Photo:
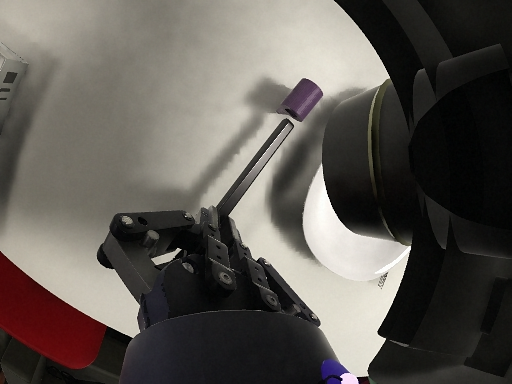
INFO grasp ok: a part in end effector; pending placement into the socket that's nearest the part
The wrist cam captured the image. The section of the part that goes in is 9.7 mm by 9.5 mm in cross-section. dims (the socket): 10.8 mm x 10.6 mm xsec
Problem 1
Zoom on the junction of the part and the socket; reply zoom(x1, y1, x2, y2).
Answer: zoom(250, 70, 350, 170)
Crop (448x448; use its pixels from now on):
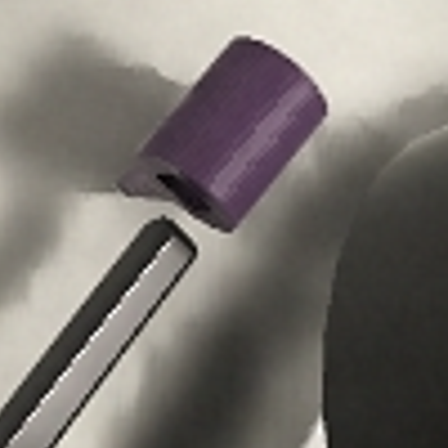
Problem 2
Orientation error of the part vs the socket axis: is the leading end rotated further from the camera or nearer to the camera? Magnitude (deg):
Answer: Further, 3°
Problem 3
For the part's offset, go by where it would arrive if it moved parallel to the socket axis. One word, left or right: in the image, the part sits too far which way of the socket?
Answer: right
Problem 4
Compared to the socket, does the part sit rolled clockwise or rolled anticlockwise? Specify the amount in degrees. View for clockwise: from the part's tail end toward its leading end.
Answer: Hard to tell from this view: somewhere between 31° clockwise and 9° anticlockwise. I'd look again from closer, or from another side.
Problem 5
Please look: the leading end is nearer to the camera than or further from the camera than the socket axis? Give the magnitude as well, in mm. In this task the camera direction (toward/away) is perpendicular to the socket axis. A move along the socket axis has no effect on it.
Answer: Unclear from this view: somewhere between 6.0 mm further and 20.0 mm further. A closer look or another angle would help.
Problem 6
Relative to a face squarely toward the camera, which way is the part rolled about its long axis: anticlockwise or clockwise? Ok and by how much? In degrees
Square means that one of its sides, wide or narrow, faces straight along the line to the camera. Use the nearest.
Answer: Hard to tell from this view: probably between 41° clockwise and 1° clockwise. I'd look again from closer, or from another side.
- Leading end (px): (179, 229)
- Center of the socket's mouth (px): (184, 193)
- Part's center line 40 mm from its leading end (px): (48, 398)
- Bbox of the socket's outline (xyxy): [152, 173, 216, 213]
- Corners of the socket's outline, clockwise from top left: (152, 174), (173, 173), (216, 213), (193, 212)
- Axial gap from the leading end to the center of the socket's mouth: 4.1 mm
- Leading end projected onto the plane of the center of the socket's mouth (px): (192, 213)
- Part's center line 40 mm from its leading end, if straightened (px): (45, 396)
